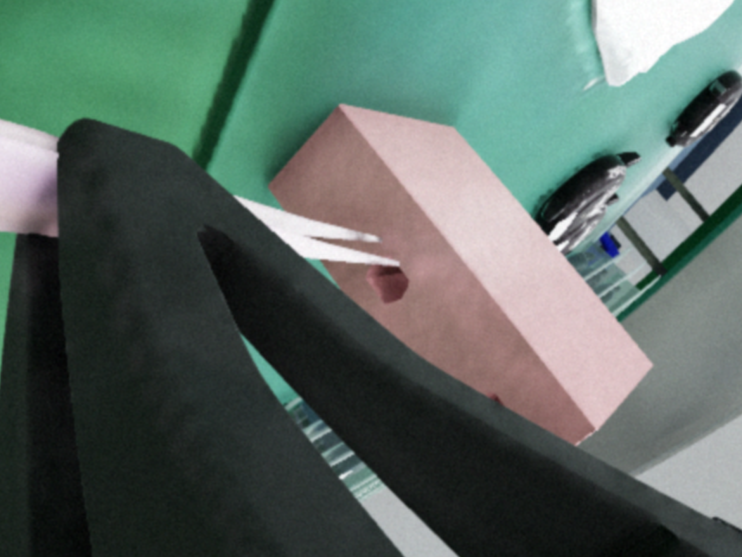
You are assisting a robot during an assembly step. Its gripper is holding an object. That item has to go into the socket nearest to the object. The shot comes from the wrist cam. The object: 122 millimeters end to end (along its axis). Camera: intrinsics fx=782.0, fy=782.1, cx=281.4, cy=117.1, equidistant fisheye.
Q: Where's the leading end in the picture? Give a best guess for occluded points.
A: (388, 251)
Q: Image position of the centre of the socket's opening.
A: (387, 279)
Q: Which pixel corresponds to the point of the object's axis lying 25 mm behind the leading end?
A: (298, 236)
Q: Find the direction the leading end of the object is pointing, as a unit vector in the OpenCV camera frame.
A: [0.59, 0.22, 0.78]
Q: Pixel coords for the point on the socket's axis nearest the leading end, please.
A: (384, 280)
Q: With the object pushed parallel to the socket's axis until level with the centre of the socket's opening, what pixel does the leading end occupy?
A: (391, 251)
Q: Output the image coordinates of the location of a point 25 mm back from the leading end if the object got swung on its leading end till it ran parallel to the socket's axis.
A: (298, 260)
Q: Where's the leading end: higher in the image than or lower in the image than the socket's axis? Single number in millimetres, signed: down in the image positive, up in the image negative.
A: -4
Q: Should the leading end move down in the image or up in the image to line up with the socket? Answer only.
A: down
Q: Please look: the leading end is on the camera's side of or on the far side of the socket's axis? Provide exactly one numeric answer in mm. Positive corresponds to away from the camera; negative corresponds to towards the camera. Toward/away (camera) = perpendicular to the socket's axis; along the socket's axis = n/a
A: -1
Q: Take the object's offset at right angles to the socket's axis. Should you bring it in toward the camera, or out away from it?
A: Out away from it
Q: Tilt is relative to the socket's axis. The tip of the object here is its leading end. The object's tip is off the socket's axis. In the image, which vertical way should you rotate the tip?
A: Up
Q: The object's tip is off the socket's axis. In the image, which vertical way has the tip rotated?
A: Down
